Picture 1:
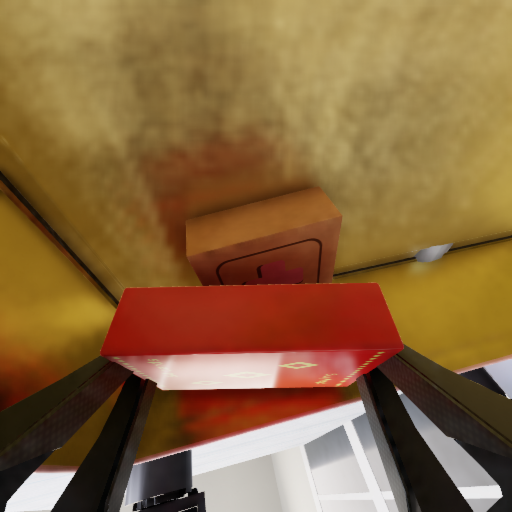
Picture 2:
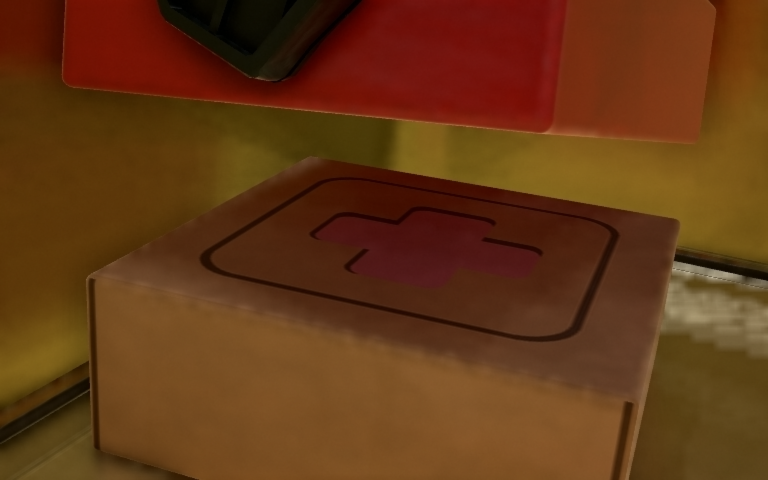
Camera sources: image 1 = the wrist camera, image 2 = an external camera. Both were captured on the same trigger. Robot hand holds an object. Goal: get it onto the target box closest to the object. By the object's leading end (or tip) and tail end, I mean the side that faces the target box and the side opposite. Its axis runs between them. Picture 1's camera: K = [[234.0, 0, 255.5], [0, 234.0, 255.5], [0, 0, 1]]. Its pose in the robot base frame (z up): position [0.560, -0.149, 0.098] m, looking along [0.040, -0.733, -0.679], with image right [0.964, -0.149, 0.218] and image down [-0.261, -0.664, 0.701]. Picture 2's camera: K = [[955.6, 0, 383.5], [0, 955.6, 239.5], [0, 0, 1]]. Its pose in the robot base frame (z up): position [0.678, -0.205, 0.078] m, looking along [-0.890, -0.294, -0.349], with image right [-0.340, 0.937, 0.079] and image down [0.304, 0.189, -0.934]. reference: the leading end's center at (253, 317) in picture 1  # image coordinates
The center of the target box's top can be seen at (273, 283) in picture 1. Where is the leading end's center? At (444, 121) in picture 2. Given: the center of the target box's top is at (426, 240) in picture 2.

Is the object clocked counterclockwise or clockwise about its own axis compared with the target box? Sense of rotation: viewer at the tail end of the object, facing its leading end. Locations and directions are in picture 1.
clockwise
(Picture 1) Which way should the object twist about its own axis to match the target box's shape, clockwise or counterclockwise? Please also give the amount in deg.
7° counterclockwise
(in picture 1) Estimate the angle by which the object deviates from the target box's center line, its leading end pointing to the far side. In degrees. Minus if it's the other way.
-3
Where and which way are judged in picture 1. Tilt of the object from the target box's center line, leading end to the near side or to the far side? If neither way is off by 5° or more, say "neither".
neither
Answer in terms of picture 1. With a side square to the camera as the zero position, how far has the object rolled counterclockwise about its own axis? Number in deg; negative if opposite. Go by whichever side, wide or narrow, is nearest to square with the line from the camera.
1
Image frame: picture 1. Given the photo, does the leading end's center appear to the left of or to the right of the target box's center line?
left
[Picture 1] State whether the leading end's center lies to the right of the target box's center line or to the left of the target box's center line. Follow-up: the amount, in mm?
13 mm left
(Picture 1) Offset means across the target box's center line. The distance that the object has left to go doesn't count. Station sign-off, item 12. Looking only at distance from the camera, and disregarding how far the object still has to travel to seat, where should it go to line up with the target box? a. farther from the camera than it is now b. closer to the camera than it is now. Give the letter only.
b
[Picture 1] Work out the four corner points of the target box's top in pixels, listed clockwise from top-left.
(184, 256), (344, 214), (330, 300), (225, 329)
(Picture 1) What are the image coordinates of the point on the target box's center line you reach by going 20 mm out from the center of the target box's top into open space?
(287, 322)
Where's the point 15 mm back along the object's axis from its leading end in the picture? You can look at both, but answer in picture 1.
(253, 354)
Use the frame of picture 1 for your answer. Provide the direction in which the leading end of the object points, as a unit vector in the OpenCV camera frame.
[-0.02, -0.78, 0.63]
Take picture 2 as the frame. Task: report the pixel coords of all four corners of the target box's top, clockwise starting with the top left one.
(78, 272), (307, 150), (684, 216), (643, 406)
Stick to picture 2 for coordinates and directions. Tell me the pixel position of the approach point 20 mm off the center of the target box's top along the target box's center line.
(442, 83)
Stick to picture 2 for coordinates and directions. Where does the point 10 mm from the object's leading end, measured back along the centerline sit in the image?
(451, 45)
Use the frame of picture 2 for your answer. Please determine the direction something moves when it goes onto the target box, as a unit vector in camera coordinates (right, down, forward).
[-0.08, 0.93, 0.35]
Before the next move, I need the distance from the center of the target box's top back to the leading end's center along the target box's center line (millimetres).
12
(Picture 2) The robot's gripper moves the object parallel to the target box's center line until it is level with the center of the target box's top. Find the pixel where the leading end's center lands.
(435, 209)
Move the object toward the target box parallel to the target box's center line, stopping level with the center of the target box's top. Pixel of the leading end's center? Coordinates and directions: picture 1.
(247, 293)
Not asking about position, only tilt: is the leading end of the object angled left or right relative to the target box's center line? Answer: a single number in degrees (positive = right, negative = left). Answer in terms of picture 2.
0
